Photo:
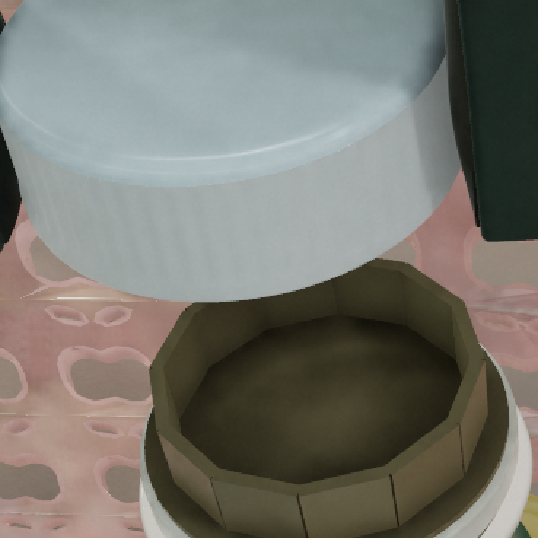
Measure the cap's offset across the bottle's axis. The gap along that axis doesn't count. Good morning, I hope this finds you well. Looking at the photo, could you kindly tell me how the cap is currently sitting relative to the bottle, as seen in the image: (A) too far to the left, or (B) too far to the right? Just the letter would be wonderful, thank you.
A

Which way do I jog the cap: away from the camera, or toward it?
toward

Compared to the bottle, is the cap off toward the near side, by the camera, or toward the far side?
Toward the far side, 3.8 mm.
